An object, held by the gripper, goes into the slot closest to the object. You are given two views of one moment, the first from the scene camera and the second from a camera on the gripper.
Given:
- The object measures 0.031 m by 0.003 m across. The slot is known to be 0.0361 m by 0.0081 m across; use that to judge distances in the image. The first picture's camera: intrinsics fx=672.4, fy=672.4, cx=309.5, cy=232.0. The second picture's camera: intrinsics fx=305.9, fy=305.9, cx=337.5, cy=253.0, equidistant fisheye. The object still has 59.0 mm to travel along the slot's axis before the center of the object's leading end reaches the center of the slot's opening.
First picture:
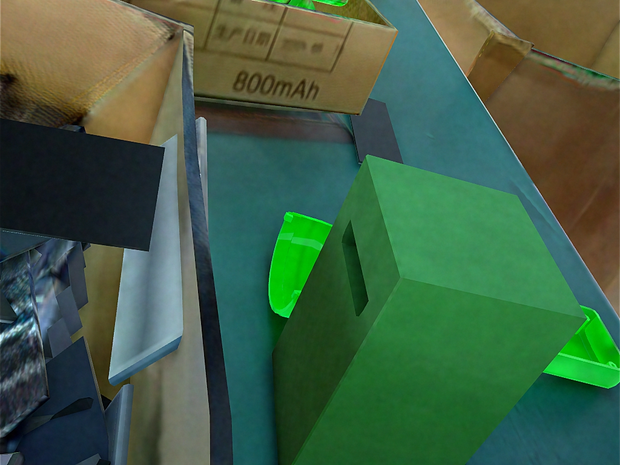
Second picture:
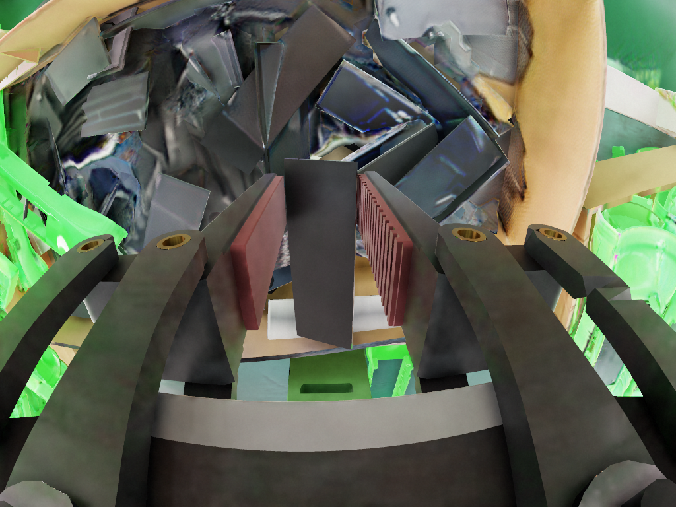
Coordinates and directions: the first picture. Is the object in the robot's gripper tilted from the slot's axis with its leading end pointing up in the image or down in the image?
up
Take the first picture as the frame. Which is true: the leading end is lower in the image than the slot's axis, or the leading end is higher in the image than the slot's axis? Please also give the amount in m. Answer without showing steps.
higher, 0.0063 m
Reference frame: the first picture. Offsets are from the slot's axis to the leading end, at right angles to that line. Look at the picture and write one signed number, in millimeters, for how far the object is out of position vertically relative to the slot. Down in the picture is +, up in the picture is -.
-6.3 mm
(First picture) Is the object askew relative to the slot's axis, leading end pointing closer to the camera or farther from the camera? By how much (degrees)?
closer, 3.0°
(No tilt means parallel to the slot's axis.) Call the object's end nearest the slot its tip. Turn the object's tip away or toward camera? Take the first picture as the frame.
away
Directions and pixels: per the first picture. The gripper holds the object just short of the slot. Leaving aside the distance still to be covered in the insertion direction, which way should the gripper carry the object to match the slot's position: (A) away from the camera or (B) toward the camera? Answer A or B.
A
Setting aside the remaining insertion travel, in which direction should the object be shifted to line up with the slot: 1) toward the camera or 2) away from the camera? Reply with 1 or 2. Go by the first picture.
2
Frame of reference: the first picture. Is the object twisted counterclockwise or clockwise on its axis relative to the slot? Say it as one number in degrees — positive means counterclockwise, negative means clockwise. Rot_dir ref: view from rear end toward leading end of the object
-23.0
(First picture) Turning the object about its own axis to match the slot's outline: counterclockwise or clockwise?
counterclockwise
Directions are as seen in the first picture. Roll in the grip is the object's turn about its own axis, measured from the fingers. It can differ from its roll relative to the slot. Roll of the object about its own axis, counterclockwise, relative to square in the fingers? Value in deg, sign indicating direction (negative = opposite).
-23.5
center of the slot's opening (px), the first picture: [353, 267]
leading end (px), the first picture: [157, 198]
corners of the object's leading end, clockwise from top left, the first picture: [165, 147], [149, 249], [148, 254], [164, 153]
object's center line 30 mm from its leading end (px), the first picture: [35, 179]
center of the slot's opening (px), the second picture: [326, 388]
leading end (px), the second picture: [324, 340]
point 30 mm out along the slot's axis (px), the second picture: [325, 362]
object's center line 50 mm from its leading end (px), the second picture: [321, 257]
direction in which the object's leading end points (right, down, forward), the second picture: [0.00, 0.89, 0.45]
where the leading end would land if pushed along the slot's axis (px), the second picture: [326, 398]
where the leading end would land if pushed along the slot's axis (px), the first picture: [364, 247]
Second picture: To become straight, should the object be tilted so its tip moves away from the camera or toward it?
It should be tilted so its tip moves away from the camera.
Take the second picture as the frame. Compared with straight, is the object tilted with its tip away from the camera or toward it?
It's tilted with its tip toward the camera.
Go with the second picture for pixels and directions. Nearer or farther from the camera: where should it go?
farther
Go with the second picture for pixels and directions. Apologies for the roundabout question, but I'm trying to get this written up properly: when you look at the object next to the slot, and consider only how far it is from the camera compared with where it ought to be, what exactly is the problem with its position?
It's too close to the camera
